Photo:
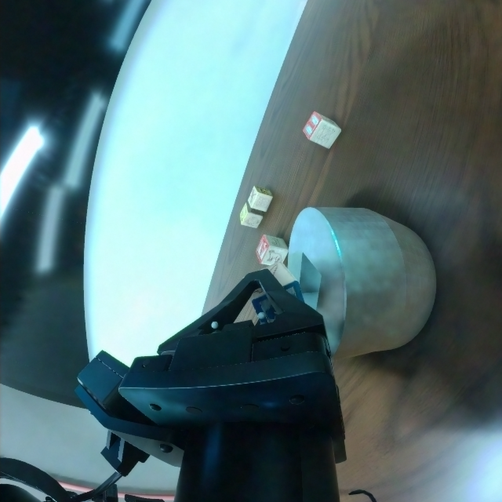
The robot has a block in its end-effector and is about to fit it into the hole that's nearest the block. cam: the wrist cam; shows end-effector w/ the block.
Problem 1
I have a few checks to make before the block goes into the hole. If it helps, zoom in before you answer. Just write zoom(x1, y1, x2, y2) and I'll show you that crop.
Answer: zoom(200, 200, 350, 350)
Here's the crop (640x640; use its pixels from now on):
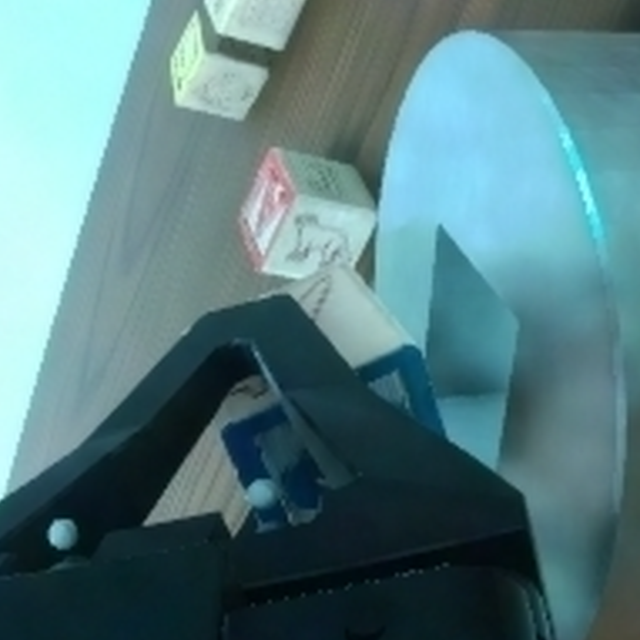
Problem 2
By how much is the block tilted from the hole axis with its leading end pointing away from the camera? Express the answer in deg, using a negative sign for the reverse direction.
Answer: -7
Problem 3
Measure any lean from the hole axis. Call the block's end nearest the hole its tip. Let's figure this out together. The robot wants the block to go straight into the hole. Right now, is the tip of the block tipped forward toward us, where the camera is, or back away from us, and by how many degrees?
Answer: Forward toward us, 7 degrees.
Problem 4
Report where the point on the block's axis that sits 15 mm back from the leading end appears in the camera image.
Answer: (318, 413)
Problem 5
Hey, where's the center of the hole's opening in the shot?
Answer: (462, 367)
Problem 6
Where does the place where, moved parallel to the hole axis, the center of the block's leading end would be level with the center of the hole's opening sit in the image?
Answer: (463, 368)
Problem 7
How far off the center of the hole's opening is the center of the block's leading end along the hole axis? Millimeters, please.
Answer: 9 mm
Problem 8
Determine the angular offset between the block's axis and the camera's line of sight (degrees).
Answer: 80 deg
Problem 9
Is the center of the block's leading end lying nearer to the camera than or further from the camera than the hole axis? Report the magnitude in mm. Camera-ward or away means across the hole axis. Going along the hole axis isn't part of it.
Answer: 0 mm
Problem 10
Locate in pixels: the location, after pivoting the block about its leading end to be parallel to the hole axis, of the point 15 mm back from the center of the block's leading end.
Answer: (311, 381)
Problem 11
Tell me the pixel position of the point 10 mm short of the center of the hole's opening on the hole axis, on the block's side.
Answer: (402, 372)
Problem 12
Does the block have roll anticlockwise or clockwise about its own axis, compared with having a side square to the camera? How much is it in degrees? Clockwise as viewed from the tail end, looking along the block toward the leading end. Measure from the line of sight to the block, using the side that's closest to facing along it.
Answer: clockwise, 35 deg
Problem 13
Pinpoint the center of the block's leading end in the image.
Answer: (406, 373)
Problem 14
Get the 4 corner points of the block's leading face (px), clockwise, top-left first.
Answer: (348, 257), (419, 340), (465, 495), (395, 399)
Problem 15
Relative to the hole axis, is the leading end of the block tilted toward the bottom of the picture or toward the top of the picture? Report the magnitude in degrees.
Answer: up, 20 deg
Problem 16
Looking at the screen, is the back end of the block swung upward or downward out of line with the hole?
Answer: downward
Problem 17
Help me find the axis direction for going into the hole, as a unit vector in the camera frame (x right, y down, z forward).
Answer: [0.99, -0.05, 0.13]
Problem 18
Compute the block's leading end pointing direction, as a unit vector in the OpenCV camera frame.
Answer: [0.92, -0.39, 0.07]
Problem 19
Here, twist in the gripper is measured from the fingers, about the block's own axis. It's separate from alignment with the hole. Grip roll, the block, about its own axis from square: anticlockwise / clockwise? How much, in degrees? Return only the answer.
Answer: anticlockwise, 2 deg
